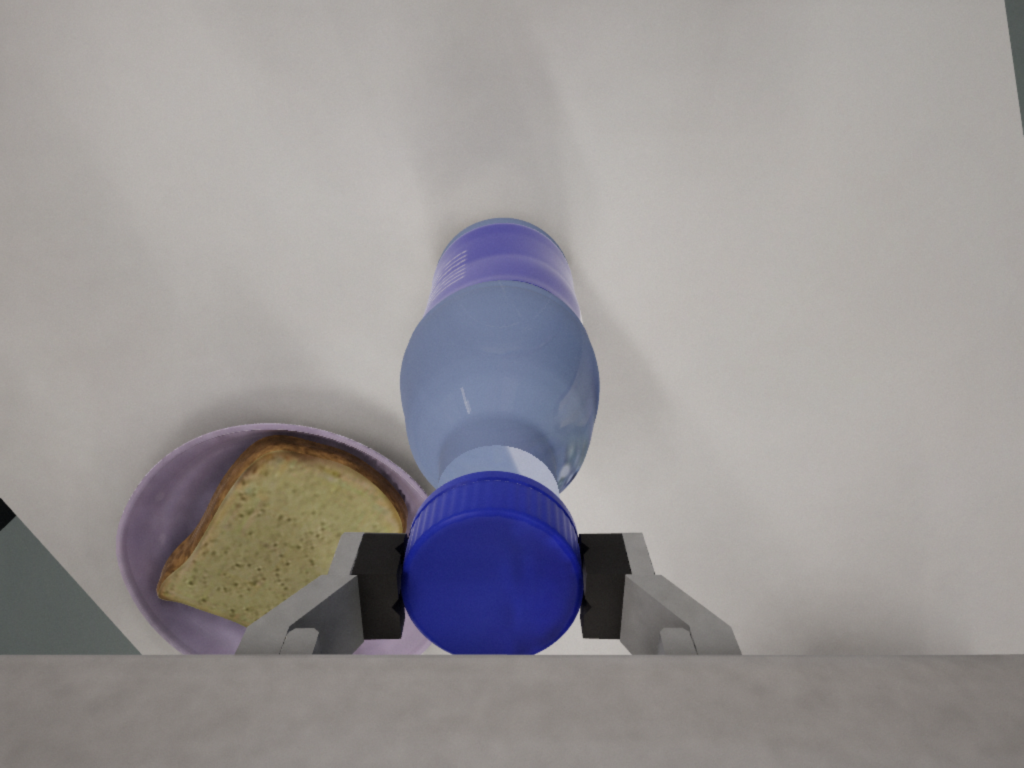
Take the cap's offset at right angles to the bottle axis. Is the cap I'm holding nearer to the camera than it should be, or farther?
It's nearer than it should be.

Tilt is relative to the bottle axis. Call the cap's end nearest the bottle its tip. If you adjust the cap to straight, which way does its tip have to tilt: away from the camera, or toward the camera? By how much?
Toward the camera, 6 degrees

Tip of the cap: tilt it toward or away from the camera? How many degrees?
Toward, 6°

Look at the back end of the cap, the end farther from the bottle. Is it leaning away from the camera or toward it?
Toward it

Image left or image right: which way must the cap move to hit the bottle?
Image right
